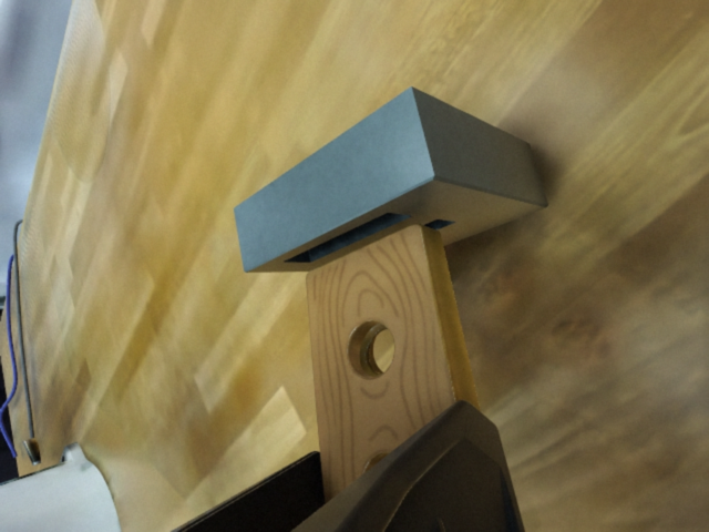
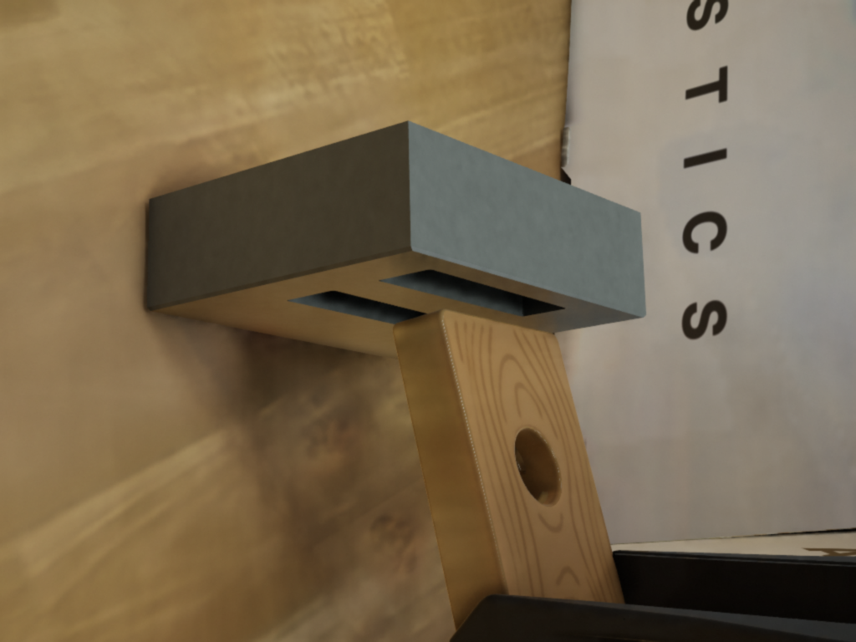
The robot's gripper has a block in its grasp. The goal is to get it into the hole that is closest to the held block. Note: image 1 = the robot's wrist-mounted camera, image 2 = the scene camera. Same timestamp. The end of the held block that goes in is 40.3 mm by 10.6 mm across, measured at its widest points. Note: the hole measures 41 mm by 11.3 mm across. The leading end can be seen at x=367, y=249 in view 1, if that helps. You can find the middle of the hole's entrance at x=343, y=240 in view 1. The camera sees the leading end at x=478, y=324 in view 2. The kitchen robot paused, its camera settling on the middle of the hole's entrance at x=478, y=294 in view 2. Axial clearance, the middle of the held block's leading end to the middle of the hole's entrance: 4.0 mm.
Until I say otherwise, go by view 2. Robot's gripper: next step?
Tilt the block's back end 11° to the left and 3° further from the camera, pivoting on its leading end. Roll it 4° anticlockwise, as seen from its back end. Move the block 5.8 mm nearer to the camera. Then slide it straight in.
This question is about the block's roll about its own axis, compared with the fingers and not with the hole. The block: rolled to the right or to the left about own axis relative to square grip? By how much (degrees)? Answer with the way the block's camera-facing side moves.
0°
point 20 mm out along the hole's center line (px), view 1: x=358, y=312
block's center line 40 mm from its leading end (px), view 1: x=389, y=401
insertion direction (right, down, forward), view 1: [-0.21, -0.96, 0.19]
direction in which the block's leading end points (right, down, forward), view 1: [-0.13, -0.92, 0.36]
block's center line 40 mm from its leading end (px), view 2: x=528, y=543
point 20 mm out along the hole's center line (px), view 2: x=481, y=407
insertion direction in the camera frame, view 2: [-0.02, -0.98, 0.21]
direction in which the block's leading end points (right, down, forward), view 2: [-0.20, -0.94, 0.26]
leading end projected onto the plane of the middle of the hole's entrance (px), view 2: x=478, y=302
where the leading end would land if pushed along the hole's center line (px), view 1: x=363, y=235
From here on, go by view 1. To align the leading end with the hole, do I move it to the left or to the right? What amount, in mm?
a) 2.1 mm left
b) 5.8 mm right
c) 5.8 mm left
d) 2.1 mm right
c
